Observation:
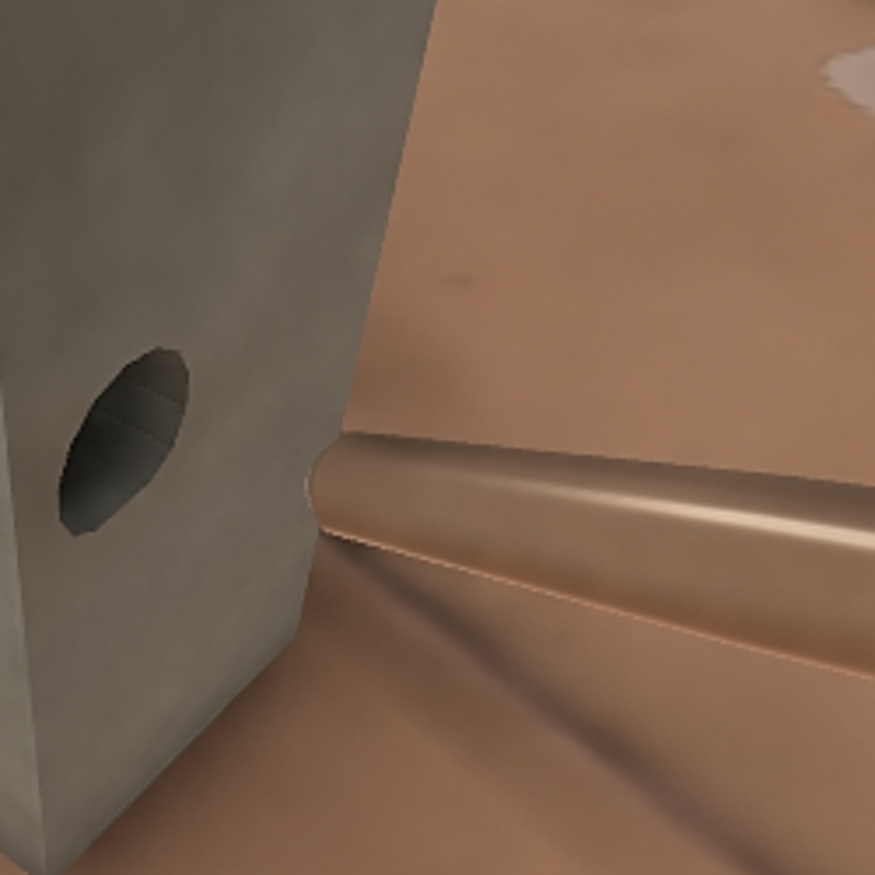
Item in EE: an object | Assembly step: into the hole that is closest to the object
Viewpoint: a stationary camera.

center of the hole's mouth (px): (126, 443)
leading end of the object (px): (319, 478)
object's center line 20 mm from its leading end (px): (726, 554)
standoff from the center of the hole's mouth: 12 mm
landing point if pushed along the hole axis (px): (144, 390)

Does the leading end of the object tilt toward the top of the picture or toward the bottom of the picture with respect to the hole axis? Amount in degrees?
down, 13.6 degrees

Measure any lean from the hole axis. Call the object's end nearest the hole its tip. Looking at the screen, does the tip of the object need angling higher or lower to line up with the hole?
Higher

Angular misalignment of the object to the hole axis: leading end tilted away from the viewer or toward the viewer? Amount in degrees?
away, 12.1 degrees

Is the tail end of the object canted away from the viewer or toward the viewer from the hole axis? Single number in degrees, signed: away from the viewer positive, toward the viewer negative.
-12.1

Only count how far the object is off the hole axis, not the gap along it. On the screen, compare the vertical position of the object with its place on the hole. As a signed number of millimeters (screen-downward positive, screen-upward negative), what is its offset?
-3 mm

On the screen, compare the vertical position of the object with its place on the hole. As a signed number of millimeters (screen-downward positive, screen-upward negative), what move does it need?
+3 mm

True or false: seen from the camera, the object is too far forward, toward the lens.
True

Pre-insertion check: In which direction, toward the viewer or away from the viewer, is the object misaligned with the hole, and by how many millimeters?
Toward the viewer, 1 mm
